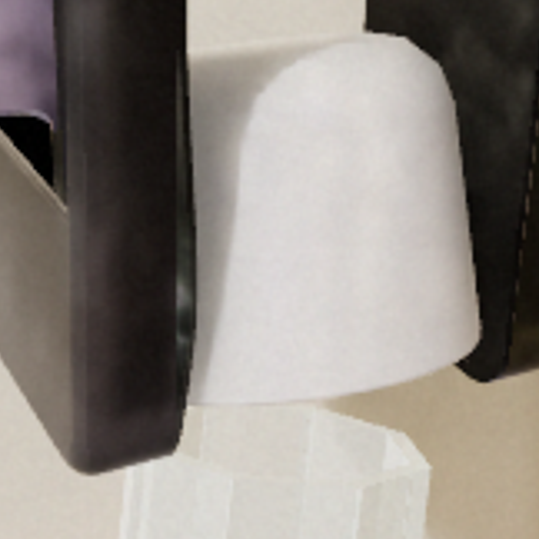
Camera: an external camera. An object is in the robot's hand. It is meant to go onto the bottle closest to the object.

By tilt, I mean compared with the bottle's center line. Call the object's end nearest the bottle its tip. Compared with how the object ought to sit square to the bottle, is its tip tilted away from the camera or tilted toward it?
Away from the camera
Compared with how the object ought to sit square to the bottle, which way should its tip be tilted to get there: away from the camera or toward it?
Toward it
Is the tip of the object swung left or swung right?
It's swung right.
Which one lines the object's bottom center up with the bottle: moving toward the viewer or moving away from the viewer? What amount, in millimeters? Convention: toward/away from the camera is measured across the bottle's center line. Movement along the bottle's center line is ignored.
toward, 1 mm
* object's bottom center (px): [289, 352]
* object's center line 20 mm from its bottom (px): [260, 89]
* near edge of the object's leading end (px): [285, 408]
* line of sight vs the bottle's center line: 75 degrees
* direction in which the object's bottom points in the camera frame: [0.11, 0.99, 0.12]
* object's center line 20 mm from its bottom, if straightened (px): [318, 89]
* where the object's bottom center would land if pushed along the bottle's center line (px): [279, 436]
